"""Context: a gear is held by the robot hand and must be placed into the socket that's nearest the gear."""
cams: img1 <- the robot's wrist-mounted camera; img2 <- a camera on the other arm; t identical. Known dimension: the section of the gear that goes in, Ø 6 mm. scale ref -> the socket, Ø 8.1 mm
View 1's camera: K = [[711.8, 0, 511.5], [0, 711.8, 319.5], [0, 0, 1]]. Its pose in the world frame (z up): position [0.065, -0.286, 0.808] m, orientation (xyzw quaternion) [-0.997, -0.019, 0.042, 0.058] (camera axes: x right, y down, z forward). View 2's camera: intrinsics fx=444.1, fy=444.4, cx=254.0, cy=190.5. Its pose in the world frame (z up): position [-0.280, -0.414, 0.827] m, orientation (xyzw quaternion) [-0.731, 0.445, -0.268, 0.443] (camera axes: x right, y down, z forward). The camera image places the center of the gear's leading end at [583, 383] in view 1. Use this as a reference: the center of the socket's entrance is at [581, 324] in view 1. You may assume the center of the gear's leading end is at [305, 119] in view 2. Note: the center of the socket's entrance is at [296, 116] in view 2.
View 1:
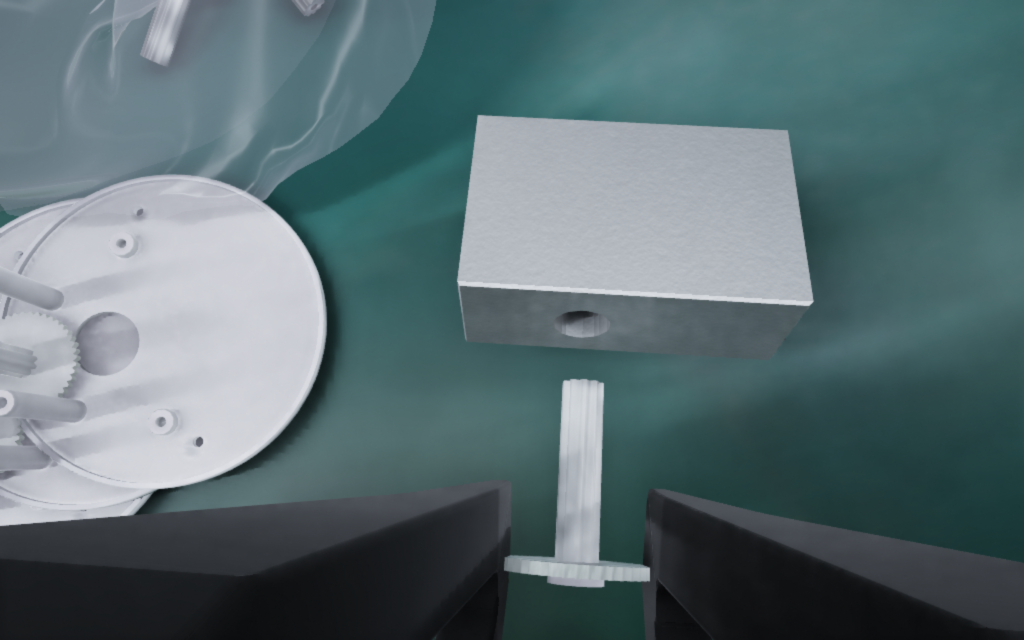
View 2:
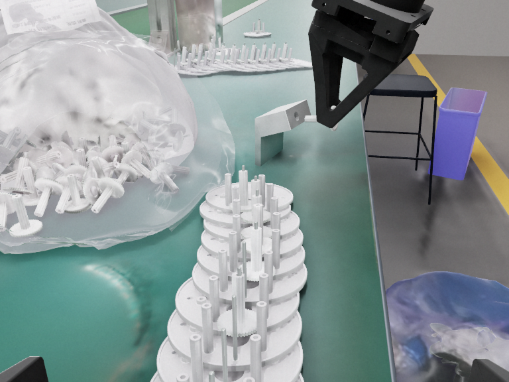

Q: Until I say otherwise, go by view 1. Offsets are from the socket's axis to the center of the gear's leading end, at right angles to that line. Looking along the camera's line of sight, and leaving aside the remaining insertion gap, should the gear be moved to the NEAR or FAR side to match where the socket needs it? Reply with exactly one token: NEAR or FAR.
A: NEAR

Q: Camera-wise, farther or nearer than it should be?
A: Farther

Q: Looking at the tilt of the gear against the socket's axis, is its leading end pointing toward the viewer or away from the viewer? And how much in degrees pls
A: 12° toward

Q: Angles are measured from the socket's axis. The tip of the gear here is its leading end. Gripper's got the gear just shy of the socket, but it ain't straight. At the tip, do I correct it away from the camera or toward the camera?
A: Away

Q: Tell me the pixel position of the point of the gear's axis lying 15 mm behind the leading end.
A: [579, 489]

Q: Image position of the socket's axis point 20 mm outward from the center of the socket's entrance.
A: [578, 459]

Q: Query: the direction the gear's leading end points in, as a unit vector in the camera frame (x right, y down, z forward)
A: [0.06, -0.96, 0.28]

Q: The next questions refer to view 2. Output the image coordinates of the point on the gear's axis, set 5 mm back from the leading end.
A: [311, 118]

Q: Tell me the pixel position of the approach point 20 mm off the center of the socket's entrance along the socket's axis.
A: [317, 110]

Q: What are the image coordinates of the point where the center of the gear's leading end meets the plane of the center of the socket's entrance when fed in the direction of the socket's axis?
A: [298, 120]

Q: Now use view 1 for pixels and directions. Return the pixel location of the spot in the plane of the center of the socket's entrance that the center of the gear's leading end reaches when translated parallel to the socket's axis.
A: [584, 338]

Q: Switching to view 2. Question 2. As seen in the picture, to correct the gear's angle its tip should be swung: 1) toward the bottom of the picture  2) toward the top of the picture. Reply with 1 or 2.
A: 1

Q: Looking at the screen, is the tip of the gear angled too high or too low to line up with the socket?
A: Too high

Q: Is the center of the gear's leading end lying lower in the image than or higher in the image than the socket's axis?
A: lower

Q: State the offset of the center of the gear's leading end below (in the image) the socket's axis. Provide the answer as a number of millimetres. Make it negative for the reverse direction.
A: +4.3
